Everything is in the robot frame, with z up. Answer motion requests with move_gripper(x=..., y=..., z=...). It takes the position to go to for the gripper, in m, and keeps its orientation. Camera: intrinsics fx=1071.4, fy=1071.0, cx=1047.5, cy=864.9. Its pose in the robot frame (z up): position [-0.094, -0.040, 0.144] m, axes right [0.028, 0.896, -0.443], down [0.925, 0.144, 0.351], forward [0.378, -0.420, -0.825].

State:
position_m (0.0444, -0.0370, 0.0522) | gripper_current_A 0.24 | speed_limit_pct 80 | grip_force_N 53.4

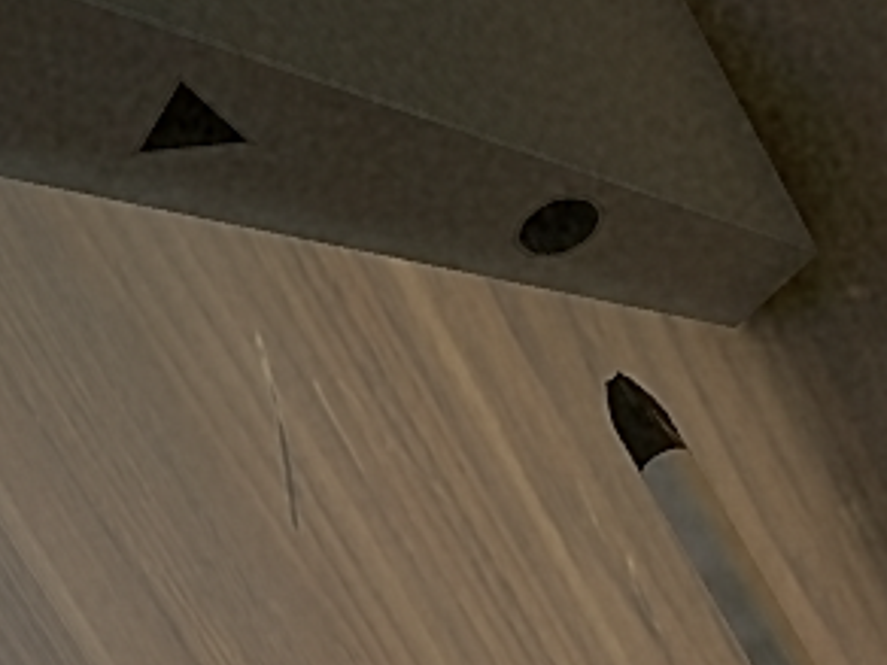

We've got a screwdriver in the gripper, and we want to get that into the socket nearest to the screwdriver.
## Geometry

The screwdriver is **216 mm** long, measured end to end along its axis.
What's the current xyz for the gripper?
(0.0444, -0.0370, 0.0522)

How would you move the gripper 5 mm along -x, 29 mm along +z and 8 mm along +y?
move_gripper(x=0.0394, y=-0.0290, z=0.0812)

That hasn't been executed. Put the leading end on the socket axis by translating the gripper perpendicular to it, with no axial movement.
move_gripper(x=0.0452, y=-0.0384, z=0.0462)
